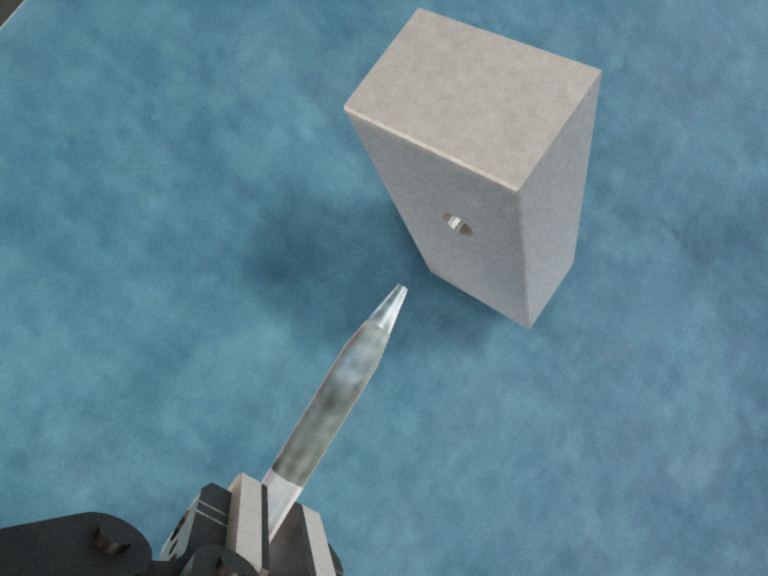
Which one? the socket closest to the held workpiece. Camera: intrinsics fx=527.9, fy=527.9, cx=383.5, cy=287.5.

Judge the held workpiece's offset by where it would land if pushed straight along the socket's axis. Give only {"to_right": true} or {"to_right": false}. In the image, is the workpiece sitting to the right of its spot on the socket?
{"to_right": false}
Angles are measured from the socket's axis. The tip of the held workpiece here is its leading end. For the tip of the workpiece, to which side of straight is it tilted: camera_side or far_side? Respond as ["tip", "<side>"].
["tip", "far_side"]
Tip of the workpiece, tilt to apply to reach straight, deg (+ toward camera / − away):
4°
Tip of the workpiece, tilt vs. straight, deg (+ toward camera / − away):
-4°
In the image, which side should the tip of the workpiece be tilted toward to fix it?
Right
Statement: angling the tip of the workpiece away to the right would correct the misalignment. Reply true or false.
true
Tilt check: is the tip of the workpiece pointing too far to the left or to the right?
left
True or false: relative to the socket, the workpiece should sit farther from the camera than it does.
True
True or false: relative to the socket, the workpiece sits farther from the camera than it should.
False
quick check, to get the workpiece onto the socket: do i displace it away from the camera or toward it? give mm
away from the camera, 8.5 mm
